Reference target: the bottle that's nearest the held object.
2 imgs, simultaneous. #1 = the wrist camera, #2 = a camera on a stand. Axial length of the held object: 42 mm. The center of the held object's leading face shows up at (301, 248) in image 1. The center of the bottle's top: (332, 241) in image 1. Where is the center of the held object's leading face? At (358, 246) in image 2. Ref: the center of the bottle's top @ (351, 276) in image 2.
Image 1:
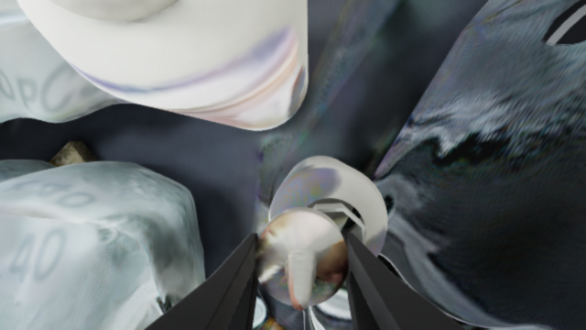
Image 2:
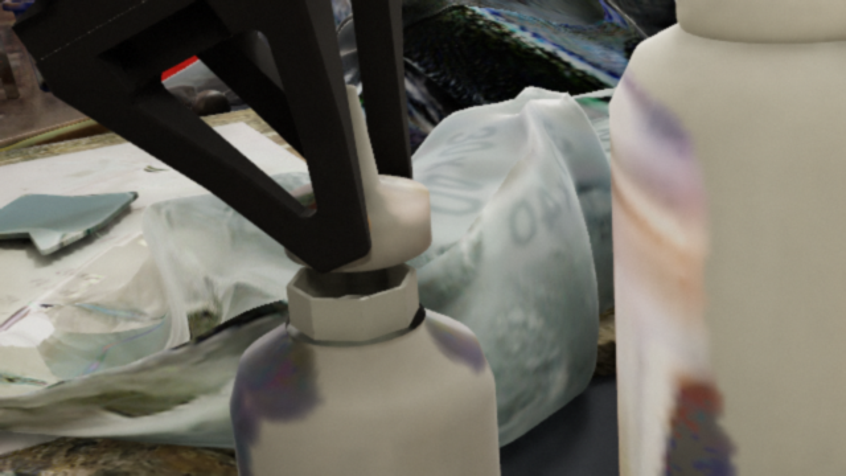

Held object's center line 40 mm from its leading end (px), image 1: (300, 301)
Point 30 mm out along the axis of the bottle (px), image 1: (340, 275)
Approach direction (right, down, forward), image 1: [0.06, -0.08, 1.00]
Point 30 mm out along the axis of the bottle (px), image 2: (338, 158)
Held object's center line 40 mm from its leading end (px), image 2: (346, 91)
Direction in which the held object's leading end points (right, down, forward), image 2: [0.05, 0.93, 0.35]
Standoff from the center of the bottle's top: 2.8 mm
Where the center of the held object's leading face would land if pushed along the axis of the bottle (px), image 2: (359, 256)
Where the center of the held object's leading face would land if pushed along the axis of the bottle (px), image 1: (301, 245)

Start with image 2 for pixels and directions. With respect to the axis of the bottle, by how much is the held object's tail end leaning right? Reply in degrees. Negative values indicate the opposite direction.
1

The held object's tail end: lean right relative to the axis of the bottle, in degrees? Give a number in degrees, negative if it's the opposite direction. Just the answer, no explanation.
1

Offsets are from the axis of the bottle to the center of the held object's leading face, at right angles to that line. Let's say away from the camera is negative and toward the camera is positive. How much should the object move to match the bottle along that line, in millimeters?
+13.6 mm

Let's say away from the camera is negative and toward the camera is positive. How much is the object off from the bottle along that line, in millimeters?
-13.6 mm

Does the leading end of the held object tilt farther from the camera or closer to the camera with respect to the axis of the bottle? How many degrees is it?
Farther, 1°

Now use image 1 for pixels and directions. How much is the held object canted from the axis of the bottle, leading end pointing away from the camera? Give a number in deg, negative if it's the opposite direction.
2

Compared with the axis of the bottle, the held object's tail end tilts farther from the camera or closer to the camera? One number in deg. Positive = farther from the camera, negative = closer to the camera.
-2
